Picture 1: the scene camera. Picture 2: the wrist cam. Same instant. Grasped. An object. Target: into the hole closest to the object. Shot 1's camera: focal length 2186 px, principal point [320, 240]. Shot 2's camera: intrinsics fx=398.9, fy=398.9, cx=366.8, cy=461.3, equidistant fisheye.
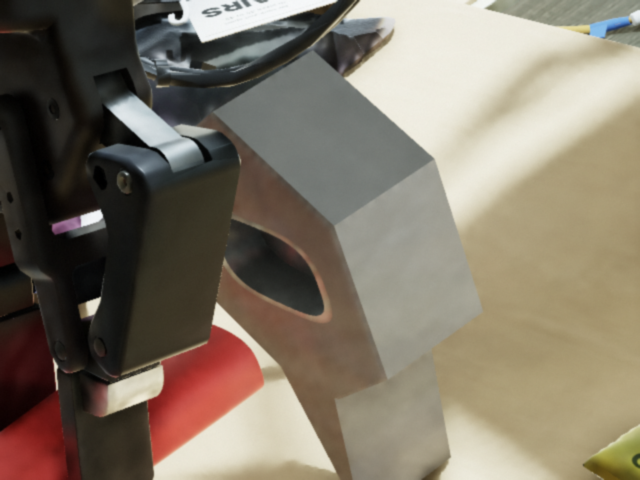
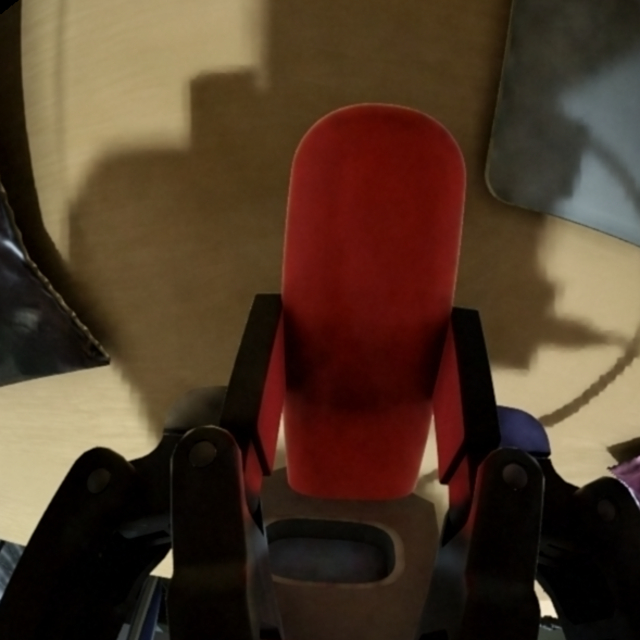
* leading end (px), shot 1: [214, 348]
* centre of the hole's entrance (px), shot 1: [267, 265]
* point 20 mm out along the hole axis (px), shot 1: [209, 304]
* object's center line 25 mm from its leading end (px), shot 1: [145, 398]
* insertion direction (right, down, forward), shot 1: [0.76, -0.50, 0.42]
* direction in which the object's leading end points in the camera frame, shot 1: [0.71, -0.51, 0.48]
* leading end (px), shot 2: [352, 476]
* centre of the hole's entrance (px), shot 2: [327, 549]
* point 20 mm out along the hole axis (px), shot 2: [332, 516]
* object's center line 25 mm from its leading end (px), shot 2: [356, 419]
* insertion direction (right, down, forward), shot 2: [-0.15, 0.68, 0.72]
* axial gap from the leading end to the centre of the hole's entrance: 20.7 mm
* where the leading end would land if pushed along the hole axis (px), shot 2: [345, 512]
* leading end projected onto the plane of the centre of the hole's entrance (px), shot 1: [272, 309]

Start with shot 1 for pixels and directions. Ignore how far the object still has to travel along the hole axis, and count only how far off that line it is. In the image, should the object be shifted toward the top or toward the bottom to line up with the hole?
Toward the top

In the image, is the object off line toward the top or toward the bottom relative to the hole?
Toward the bottom

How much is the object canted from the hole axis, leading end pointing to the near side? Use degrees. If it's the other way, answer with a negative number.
-4

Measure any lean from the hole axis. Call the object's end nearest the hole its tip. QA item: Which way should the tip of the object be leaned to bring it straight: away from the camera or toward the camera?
The tip should be leaned 4° toward the camera.

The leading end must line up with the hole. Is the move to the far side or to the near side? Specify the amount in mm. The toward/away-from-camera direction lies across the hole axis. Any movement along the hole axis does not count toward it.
near side, 13.9 mm

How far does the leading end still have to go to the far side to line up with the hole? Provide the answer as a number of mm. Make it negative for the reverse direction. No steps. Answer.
-13.9

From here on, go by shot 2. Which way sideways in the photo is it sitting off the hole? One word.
right

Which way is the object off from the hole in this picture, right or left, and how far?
Right, 4.2 mm

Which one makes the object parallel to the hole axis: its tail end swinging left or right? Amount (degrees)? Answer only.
right, 4 deg
